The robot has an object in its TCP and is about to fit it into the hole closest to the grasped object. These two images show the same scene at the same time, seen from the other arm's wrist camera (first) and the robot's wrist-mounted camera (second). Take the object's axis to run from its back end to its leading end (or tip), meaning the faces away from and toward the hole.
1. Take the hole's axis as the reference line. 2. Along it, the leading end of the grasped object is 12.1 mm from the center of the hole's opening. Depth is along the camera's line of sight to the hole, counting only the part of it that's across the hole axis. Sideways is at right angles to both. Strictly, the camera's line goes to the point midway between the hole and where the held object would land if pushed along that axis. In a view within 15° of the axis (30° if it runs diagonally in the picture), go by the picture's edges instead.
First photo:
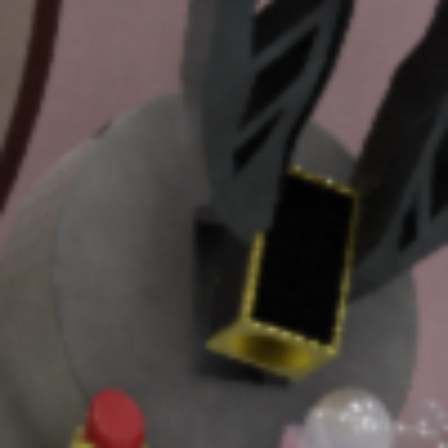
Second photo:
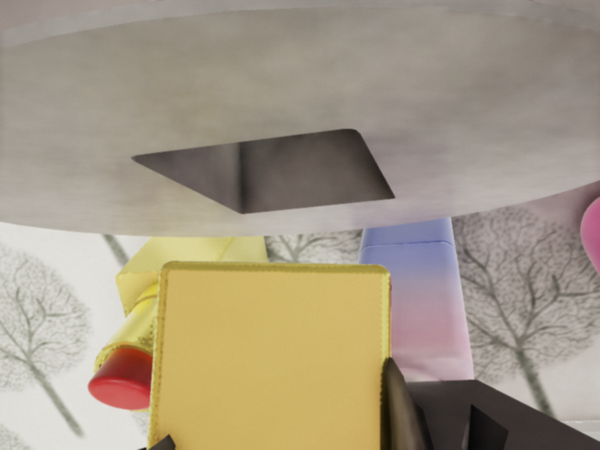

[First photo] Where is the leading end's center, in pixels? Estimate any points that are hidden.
(264, 284)
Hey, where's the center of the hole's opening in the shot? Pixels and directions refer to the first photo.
(242, 295)
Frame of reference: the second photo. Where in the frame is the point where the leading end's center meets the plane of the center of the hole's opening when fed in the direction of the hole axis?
(278, 181)
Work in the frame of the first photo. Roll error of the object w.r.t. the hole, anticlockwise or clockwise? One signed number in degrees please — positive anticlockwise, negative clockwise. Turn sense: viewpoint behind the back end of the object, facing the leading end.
-12
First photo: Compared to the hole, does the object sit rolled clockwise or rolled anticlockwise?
Clockwise
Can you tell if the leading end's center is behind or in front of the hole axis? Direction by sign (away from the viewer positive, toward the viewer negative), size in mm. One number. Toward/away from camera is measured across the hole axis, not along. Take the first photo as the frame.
-0.6
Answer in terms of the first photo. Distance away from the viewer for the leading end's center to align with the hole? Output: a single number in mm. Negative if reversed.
0.6
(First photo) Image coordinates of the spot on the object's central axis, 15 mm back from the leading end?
(292, 263)
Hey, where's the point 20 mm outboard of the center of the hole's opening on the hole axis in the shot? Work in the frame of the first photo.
(284, 278)
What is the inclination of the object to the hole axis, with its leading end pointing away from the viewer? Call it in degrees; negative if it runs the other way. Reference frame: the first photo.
1
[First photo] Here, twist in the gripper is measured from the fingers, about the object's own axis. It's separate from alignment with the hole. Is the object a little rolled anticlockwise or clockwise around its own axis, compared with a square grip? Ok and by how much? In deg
2° anticlockwise
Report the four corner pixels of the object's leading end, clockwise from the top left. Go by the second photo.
(157, 256), (392, 261), (367, 303), (215, 300)
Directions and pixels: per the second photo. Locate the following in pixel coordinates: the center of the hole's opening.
(284, 181)
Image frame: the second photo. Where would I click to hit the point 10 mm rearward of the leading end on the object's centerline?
(281, 374)
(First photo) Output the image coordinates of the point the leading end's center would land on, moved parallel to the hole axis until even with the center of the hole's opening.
(239, 294)
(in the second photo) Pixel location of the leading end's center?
(284, 284)
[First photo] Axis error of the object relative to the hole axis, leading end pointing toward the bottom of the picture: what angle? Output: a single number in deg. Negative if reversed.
6
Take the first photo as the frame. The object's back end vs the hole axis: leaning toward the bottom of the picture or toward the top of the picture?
Up
